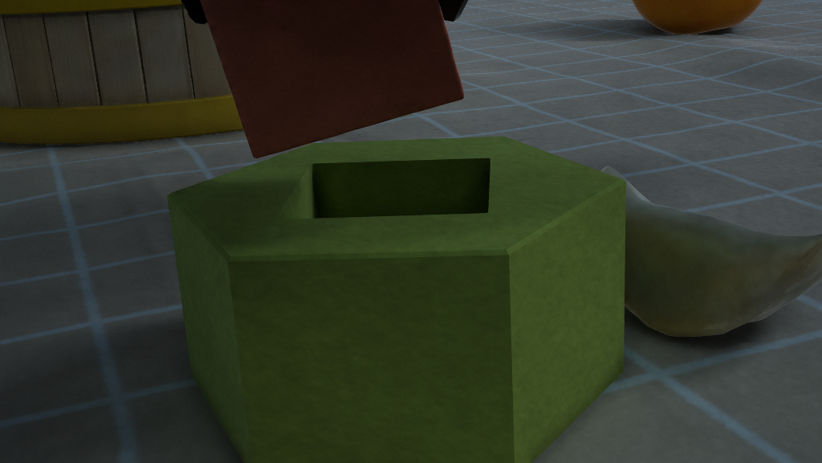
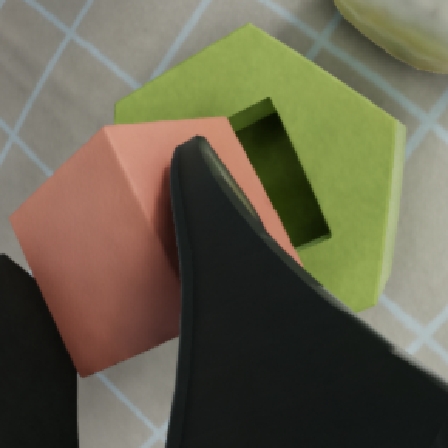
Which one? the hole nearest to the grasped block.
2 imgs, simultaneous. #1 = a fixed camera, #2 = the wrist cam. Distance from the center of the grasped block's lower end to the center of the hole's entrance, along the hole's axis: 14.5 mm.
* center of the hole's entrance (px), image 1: (391, 185)
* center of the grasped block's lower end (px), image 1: (364, 112)
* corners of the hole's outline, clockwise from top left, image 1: (311, 163), (490, 157), (488, 213), (273, 219)
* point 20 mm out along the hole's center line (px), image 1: (383, 75)
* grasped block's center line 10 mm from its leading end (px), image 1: (347, 56)
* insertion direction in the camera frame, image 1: [0.06, 0.95, 0.32]
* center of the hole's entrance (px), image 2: (236, 196)
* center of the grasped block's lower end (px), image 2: (207, 226)
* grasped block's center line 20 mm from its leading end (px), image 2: (145, 246)
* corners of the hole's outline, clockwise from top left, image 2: (149, 159), (269, 95), (333, 237), (204, 290)
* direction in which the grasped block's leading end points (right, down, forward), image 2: [0.63, -0.17, 0.76]
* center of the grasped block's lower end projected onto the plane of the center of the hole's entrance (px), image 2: (231, 218)
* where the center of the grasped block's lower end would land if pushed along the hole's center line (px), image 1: (369, 193)
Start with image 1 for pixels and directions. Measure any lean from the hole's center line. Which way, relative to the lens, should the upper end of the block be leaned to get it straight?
Toward the lens
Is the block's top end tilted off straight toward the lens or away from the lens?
Away from the lens, 3 degrees.
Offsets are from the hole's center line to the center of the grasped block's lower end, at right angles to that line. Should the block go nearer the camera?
No
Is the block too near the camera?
Yes
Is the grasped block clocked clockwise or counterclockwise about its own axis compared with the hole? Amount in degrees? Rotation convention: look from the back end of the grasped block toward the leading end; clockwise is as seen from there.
5 deg counterclockwise
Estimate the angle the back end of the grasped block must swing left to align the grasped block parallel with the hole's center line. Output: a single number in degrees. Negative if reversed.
-13
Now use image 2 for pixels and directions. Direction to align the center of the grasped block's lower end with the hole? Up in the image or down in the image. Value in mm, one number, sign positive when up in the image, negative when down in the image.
4.8
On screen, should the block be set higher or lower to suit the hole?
higher
